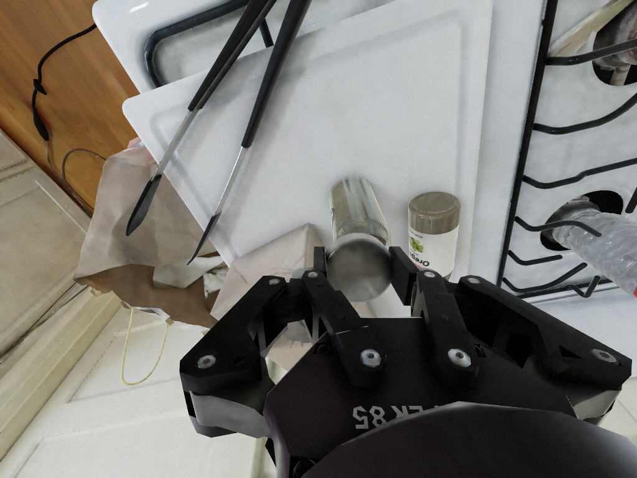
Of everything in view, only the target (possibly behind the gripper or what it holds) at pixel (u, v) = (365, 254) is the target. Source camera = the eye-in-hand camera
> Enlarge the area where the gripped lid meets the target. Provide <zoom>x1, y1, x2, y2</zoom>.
<zoom>290, 190, 420, 320</zoom>
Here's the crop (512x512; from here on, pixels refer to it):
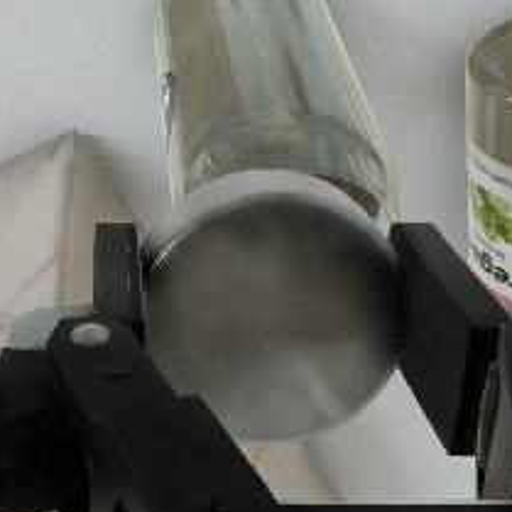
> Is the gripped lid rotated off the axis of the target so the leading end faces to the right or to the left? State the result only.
Left
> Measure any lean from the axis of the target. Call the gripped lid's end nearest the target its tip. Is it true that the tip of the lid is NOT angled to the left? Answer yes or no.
no
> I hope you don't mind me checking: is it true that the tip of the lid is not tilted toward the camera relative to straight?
Yes
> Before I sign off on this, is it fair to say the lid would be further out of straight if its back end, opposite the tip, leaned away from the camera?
No
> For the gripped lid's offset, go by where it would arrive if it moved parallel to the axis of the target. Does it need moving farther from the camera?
Yes.
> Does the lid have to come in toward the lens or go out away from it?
out
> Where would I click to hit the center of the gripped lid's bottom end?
[260, 293]
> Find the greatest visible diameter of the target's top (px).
216
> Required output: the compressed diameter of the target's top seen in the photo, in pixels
159
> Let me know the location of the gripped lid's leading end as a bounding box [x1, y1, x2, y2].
[130, 168, 390, 410]
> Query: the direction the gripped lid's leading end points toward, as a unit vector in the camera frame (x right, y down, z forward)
[-0.03, -0.29, 0.96]
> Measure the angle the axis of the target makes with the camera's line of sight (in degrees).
42
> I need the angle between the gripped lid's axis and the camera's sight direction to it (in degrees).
25
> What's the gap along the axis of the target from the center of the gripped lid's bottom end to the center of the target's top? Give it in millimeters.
11.6 mm
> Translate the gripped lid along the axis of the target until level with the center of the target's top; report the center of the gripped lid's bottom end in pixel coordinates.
[251, 250]
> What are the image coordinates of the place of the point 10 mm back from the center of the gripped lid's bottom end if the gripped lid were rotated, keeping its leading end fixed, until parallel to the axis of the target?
[268, 335]
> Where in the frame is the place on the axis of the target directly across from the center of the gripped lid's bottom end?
[308, 297]
